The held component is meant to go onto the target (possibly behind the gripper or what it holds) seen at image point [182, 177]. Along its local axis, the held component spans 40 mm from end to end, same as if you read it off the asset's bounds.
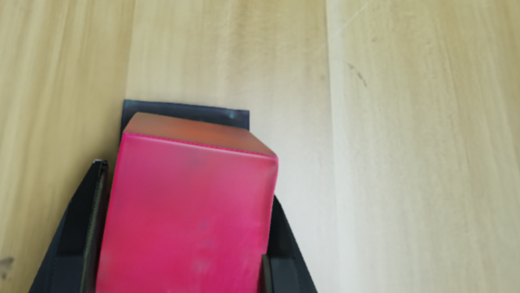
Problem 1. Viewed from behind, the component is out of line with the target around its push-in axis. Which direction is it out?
Clockwise
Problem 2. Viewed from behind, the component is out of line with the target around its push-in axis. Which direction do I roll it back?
Counterclockwise
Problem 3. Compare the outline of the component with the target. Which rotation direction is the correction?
Counterclockwise
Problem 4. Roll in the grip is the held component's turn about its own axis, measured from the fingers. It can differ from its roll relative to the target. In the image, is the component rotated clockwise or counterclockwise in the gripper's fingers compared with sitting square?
clockwise
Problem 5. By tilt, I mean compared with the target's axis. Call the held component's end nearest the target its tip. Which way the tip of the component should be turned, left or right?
It should be turned to the right.
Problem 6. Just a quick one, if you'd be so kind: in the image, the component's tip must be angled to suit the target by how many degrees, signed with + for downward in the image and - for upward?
+14°
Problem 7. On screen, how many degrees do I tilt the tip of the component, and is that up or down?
14°, down
